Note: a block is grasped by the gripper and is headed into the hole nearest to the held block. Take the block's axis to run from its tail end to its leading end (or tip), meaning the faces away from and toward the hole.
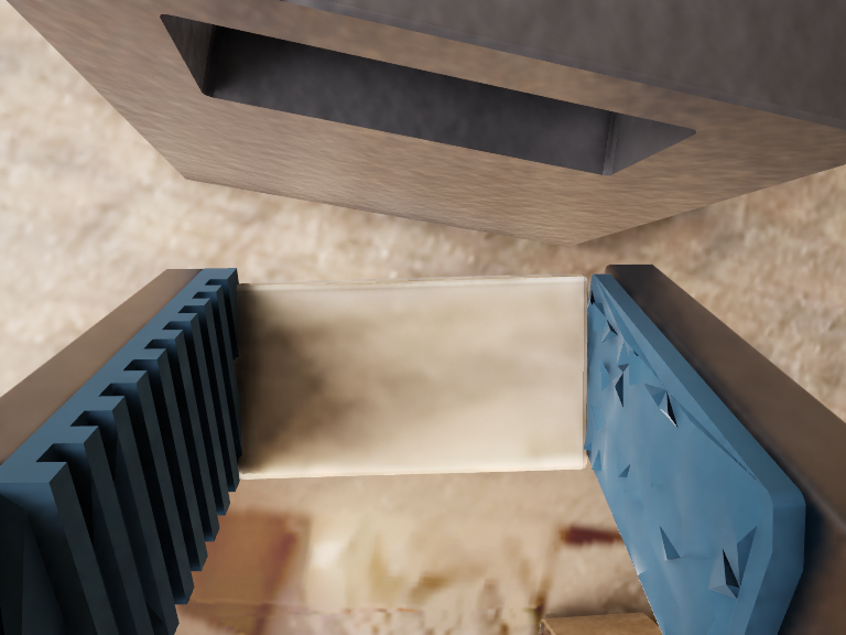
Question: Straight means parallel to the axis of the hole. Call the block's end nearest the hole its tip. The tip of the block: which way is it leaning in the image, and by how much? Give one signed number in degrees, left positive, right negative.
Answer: 10°

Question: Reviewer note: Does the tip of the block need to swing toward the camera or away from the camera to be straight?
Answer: The tip needs to swing 6° away from the camera.

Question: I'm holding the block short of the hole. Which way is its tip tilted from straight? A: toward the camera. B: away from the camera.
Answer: A

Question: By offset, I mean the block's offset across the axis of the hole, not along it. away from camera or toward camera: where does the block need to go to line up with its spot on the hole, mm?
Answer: toward camera, 21.5 mm
